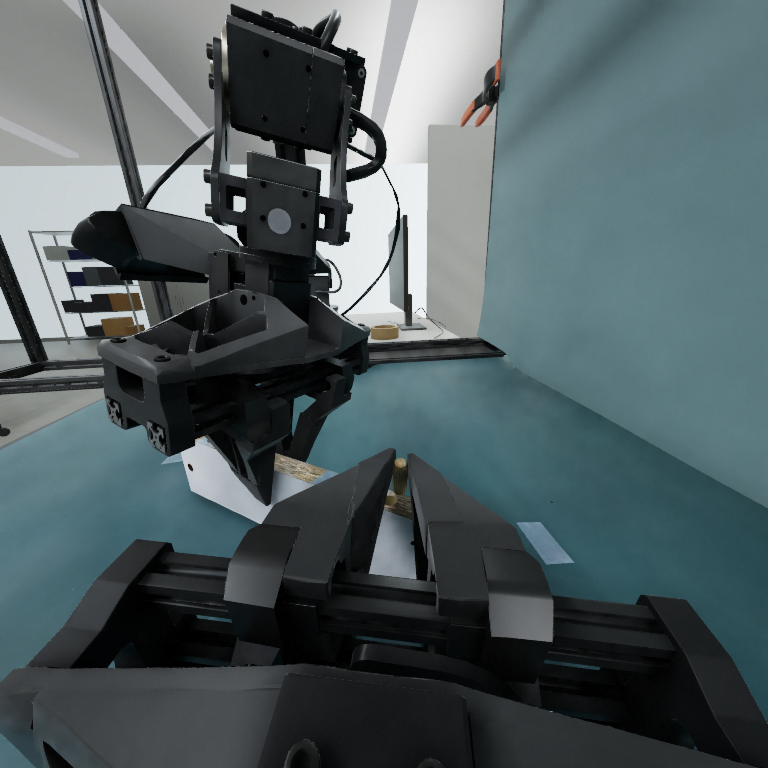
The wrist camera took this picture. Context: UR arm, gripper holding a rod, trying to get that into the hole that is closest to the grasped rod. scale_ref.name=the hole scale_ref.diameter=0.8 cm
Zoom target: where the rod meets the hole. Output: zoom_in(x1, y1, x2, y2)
zoom_in(360, 420, 460, 520)
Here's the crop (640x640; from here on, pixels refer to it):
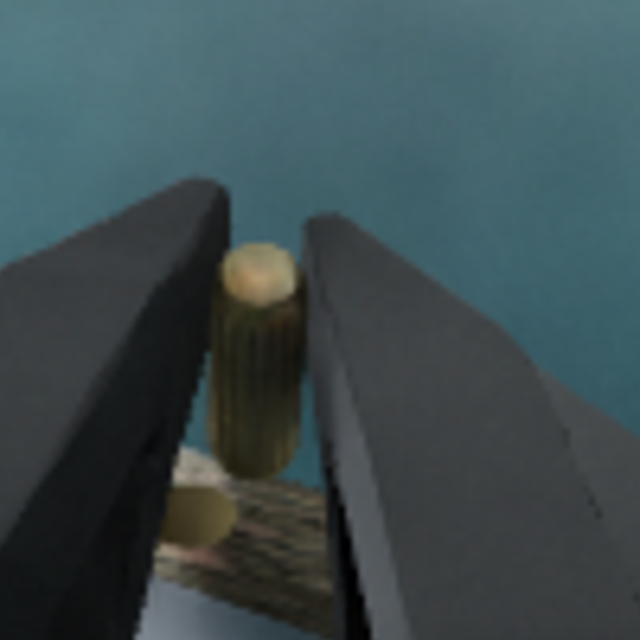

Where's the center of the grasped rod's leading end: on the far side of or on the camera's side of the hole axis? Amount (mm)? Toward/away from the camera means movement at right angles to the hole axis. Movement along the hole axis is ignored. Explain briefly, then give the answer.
Lower end at (252, 452), hole at (188, 515)
Gap along the axis ≈ 3.8 mm
Pushed straight in, it lands at (253, 489)
Its miss has a component of 24.7 px away from the camera
Scale that way ≈ 7.84 px/mm
Offset = 24.7 / 7.84 = 3.2 mm
Answer: 3.2 mm to the far side

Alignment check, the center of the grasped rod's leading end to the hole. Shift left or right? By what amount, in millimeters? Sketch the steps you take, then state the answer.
Lower end at (252, 452), hole at (188, 515)
Gap along the axis ≈ 3.8 mm
Pushed straight in, it lands at (253, 489)
Its miss has a component of 65.3 px right
Scale that way ≈ 11.76 px/mm
Offset = 65.3 / 11.76 = 5.6 mm
Answer: 5.6 mm left

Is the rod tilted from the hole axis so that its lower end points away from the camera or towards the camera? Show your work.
If it were straight, the rod would be seen about 53° from end-on
It's seen about 33° from end-on
Its top leans 53 - 33 = 20° towards the camera, so its lower end points away from the camera
Answer: Away

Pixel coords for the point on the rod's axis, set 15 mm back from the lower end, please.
(257, 346)

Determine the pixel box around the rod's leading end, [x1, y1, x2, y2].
[210, 415, 294, 490]

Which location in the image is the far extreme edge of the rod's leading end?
(251, 415)

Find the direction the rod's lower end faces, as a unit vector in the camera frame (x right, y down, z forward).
[0.01, 0.78, 0.62]

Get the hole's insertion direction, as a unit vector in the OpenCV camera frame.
[0.03, 0.95, 0.32]

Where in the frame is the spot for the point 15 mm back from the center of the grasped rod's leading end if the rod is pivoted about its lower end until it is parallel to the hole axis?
(249, 300)
